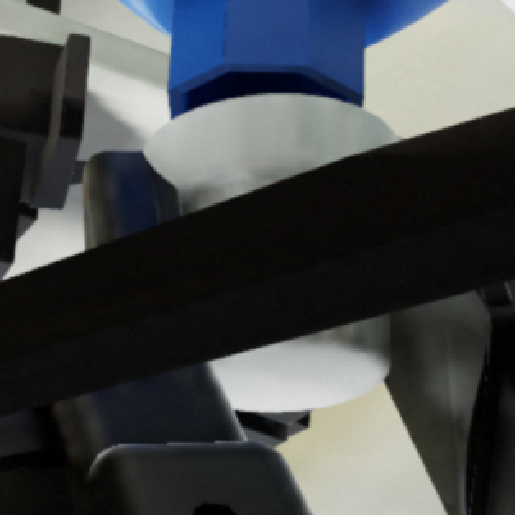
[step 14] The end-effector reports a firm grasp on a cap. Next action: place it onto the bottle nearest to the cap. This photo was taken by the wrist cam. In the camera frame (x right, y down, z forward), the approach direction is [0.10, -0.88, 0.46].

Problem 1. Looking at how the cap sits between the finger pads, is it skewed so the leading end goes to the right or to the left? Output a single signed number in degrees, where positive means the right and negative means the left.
+1

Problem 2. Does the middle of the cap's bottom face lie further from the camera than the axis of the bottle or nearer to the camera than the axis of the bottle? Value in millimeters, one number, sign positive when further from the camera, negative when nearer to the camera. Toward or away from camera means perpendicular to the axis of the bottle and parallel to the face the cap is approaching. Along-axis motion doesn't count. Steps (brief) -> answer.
Leading end at (268, 152), bottle at (265, 112)
Gap along the axis ≈ 3.1 mm
Pushed straight on, it lands at (270, 124)
Its miss has a component of 11.5 px further from the camera
Scale that way ≈ 4.86 px/mm
Offset = 11.5 / 4.86 = 2.4 mm
Final answer: +2.4

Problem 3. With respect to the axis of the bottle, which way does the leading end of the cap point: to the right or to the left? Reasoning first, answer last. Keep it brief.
Leading end at (268, 152)
20 mm back along its center line: (285, 344)
If it were straight, that would be at (260, 344)
The difference has a component of 24.6 px to the right
At about 10.93 px/mm, that's 24.6 / 10.93 = 2.3 mm
Its tail end leans asin(2.3 / 20) = 7° that way, so its leading end points to the left
Final answer: Left

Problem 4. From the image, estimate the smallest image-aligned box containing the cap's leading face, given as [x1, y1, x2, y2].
[141, 89, 398, 208]

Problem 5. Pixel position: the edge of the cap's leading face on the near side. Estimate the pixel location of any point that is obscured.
(271, 89)

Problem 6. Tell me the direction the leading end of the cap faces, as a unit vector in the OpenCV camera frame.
[-0.01, -0.88, 0.47]
